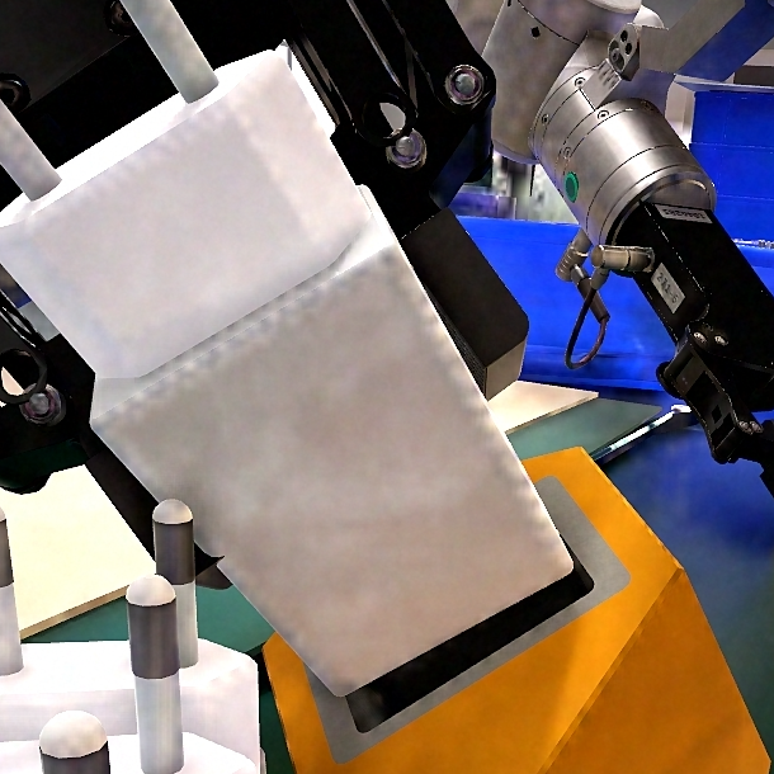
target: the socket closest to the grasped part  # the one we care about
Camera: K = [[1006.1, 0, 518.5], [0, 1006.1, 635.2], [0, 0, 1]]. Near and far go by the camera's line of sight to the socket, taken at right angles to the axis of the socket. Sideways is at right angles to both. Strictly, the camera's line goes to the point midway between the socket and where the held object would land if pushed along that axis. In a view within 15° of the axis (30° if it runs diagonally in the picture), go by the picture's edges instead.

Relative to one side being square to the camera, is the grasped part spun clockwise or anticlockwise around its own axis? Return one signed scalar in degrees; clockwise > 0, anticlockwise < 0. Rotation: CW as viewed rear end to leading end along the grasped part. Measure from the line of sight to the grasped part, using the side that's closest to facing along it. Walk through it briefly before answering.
Across its leading end, its midline runs from (327, 650) to (554, 525)
Square to the camera, that would run from (332, 664) to (546, 514)
So it's rolled about 10° clockwise
So: 10

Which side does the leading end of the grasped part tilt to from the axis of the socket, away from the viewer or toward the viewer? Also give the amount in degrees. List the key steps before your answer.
Leading end at (439, 588)
50 mm back along its center line: (226, 286)
If it were straight, that would be at (225, 295)
The difference has a component of 7.4 px away from the viewer
At about 3.5 px/mm, that's 7.4 / 3.5 = 2.1 mm
Its rear end leans asin(2.1 / 50) = 2° that way, so its leading end points toward the viewer
So: 2° toward

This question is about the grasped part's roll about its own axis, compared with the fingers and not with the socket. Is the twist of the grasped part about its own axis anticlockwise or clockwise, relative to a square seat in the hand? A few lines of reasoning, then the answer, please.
Across its leading end, its midline runs from (327, 650) to (554, 525)
Square in the fingers, that would run from (332, 665) to (545, 513)
So it's rolled about 11° clockwise
So: Clockwise

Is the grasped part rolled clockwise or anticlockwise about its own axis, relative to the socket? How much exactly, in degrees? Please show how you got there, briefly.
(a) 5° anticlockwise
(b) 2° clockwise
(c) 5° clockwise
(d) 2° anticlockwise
Across its leading end, its midline runs from (327, 650) to (554, 525)
Matched to the socket, that would run from (329, 657) to (550, 519)
So it's rolled about 5° clockwise
So: c

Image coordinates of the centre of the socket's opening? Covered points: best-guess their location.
(451, 610)

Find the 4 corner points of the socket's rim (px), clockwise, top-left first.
(322, 630), (534, 496), (598, 587), (359, 737)

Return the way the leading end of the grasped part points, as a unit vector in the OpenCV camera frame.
[0.41, 0.62, 0.67]

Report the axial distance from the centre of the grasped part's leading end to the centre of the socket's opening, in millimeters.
4.2

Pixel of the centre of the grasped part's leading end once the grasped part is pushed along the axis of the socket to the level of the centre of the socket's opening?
(453, 606)
